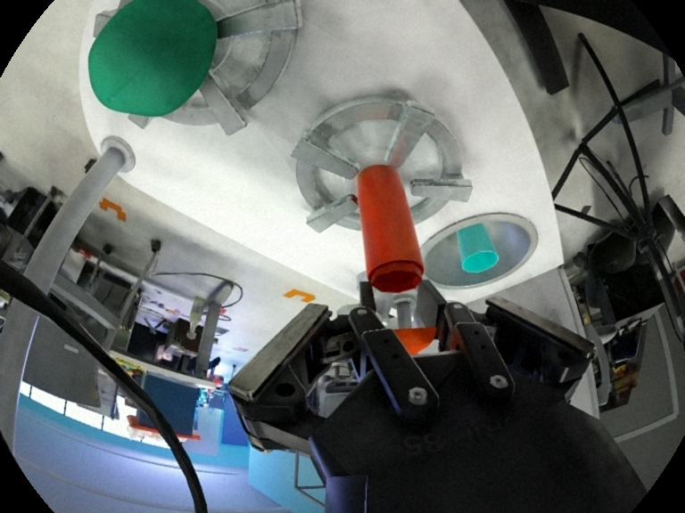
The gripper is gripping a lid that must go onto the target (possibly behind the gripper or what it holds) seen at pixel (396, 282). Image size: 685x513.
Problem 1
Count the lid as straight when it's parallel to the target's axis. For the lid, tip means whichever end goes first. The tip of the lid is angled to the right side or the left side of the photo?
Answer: It is angled to the right side.
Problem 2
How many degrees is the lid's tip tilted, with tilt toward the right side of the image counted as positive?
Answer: 2.2°
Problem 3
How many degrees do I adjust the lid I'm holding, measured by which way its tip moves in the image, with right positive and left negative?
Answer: -2.2°
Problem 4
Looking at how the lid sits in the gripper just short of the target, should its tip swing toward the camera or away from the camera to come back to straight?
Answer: Its tip should swing 15.4° away from the camera.
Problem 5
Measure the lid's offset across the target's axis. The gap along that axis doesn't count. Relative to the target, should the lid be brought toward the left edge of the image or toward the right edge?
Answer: It should be brought toward the left edge.
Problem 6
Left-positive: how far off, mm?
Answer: -1.7 mm
